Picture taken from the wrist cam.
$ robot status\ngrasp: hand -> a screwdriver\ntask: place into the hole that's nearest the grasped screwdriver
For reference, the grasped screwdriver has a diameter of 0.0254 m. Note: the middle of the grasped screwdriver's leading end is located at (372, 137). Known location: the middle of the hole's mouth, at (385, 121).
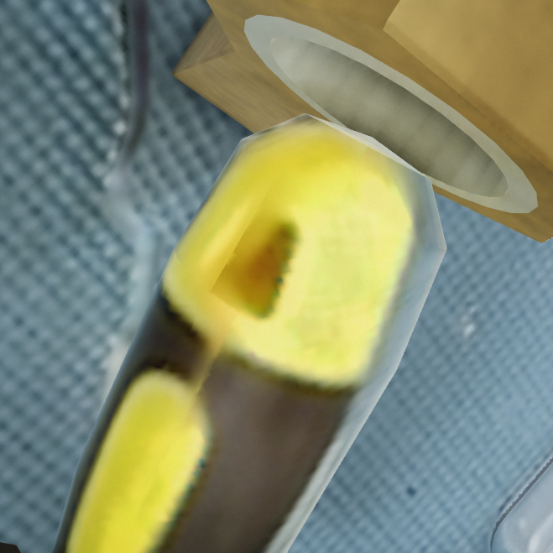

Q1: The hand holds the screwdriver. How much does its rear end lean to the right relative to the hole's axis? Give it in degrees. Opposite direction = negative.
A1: 5.6
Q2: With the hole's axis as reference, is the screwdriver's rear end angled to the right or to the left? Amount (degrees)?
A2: Right, 5.6 degrees
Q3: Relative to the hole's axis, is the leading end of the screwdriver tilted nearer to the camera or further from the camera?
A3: Nearer
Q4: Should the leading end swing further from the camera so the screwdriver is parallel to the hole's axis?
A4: Yes
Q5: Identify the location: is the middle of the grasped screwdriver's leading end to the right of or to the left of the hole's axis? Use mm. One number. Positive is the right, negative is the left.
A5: -0.2
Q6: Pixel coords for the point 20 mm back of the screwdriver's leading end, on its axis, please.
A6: (278, 317)
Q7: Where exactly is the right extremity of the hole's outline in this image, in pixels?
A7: (503, 198)
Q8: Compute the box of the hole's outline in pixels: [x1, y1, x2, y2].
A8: [269, 35, 508, 197]
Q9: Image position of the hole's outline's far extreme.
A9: (370, 143)
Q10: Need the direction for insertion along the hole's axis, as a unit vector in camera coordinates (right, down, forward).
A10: [0.54, -0.84, 0.05]
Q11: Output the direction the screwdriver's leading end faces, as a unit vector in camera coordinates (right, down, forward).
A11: [0.45, -0.88, -0.15]
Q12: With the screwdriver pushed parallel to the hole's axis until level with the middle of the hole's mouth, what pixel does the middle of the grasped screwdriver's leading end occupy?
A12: (383, 119)
